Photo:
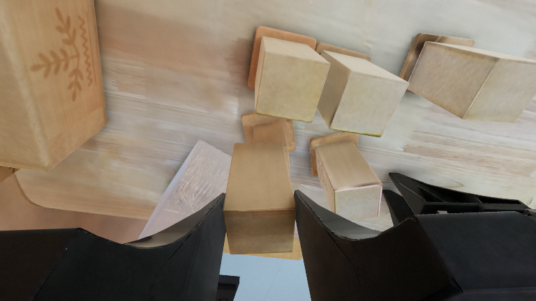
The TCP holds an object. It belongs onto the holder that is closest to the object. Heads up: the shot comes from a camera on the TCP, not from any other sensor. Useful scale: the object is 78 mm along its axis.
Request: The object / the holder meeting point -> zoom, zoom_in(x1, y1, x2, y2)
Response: zoom_in(180, 130, 320, 270)
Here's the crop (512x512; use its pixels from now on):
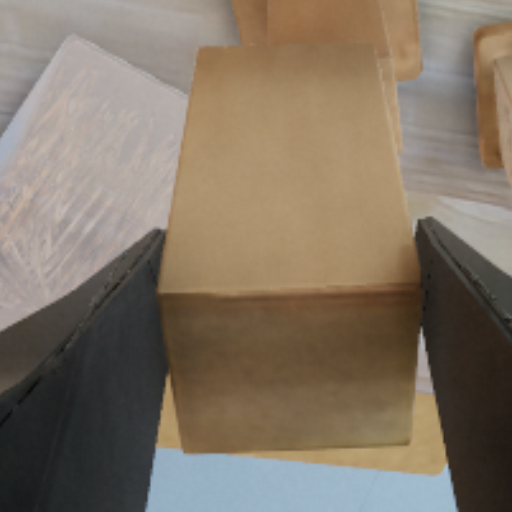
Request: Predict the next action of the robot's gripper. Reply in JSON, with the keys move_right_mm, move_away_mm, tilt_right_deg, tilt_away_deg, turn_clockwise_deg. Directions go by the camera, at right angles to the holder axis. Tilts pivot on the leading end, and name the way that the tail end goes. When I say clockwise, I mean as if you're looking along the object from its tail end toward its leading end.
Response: {"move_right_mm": 12.2, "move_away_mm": 2.7, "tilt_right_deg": 0, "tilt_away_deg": 1, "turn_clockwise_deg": -8}
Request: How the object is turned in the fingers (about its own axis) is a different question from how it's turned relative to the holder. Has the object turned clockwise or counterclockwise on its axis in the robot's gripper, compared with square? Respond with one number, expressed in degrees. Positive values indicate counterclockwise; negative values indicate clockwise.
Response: -1
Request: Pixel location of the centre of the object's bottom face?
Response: [289, 118]
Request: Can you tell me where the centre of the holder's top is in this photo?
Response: [337, 116]
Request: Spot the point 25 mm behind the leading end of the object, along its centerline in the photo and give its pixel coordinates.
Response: [290, 181]
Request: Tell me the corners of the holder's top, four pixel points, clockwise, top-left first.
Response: [265, 74], [394, 55], [404, 155], [285, 171]
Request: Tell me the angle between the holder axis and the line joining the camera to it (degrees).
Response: 36 deg
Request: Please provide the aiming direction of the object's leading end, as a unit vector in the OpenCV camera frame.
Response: [-0.05, -0.52, 0.85]
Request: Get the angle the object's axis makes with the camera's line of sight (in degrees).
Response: 34 deg
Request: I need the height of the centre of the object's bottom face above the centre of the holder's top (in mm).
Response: 3 mm
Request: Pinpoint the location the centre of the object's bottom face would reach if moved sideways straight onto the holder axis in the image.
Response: [338, 123]
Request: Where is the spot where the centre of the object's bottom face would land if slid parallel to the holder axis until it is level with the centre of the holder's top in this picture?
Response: [288, 110]
